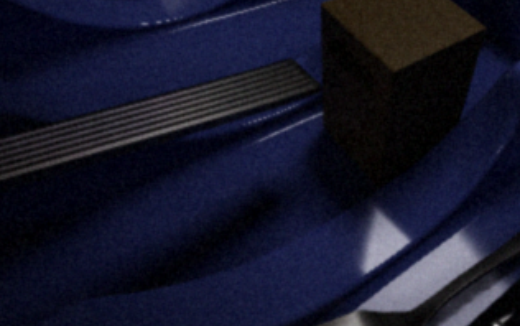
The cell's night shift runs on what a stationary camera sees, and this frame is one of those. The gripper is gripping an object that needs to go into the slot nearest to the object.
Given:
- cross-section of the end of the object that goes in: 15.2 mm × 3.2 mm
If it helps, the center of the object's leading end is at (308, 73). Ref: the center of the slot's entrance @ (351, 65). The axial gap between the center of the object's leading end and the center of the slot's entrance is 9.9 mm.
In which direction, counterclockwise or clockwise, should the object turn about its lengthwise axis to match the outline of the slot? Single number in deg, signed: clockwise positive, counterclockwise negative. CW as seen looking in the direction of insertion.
0
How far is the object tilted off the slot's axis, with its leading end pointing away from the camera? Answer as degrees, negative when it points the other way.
13
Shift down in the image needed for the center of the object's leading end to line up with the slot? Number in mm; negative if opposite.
2.7
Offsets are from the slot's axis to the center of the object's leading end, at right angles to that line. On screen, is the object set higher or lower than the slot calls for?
higher
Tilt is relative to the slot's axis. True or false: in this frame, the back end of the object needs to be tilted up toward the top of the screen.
False
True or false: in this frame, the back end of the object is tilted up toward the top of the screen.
True
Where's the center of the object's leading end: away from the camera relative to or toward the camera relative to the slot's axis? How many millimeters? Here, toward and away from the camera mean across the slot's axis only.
away, 8.4 mm
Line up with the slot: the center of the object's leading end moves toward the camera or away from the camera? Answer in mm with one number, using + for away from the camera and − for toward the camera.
-8.4
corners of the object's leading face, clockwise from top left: (293, 55), (325, 84), (323, 92), (292, 63)
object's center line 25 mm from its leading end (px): (227, 97)
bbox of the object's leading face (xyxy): [292, 55, 325, 92]
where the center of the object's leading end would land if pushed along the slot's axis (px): (336, 61)
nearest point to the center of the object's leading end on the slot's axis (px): (322, 77)
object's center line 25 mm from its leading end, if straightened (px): (224, 108)
